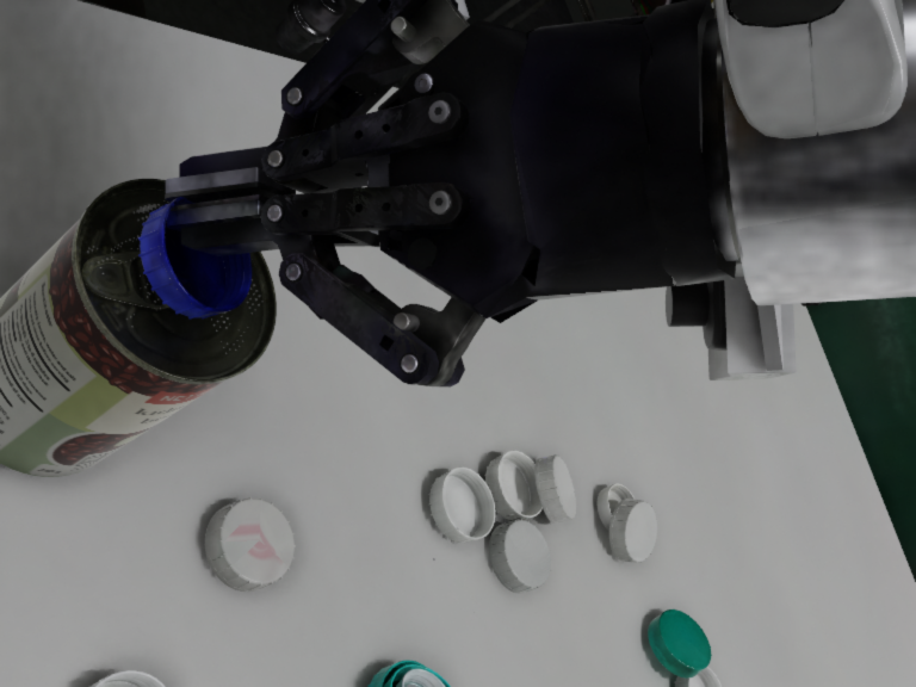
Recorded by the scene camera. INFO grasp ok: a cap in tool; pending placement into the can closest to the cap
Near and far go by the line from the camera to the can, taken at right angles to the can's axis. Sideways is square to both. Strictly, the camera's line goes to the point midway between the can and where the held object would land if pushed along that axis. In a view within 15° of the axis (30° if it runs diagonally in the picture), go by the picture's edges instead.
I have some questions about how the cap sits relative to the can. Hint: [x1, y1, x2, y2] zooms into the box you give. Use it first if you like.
[0, 30, 410, 440]
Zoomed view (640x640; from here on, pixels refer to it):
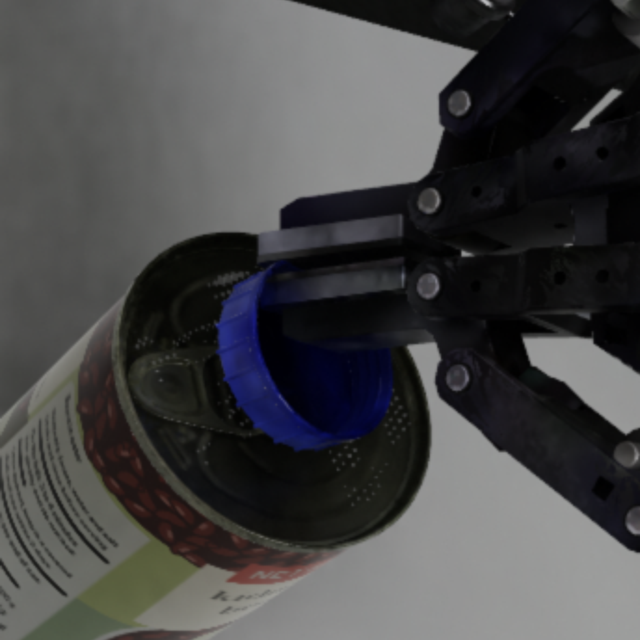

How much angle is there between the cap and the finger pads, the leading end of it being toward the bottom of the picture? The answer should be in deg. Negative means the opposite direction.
10

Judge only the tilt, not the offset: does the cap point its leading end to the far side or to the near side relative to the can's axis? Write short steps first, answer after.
Leading end at (286, 363)
10 mm back along its center line: (321, 350)
If it were straight, that would be at (311, 343)
The difference has a component of 3.4 px to the far side
At about 3.57 px/mm, that's 3.4 / 3.57 = 1.0 mm
Its back end leans asin(1.0 / 10) = 6° that way, so its leading end points to the near side
So: near side

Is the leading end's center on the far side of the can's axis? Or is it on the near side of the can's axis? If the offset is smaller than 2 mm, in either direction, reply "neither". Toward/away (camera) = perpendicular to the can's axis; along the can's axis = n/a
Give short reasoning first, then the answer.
Leading end at (286, 363), can at (286, 386)
Gap along the axis ≈ 6.4 mm
Pushed straight in, it lands at (271, 376)
Its miss has a component of 4.6 px to the near side
Scale that way ≈ 3.57 px/mm
Offset = 4.6 / 3.57 = 1.3 mm
So: neither

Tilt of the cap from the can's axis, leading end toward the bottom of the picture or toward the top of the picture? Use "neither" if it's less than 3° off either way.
up

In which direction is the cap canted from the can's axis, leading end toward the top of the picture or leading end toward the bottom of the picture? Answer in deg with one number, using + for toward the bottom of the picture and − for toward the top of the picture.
-13
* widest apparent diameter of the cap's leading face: 186 px
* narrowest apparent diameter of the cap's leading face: 125 px
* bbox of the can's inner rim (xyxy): [123, 236, 427, 544]
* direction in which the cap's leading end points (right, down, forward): [-0.84, 0.24, 0.48]
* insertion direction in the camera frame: [-0.69, 0.37, 0.62]
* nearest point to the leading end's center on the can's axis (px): (302, 373)
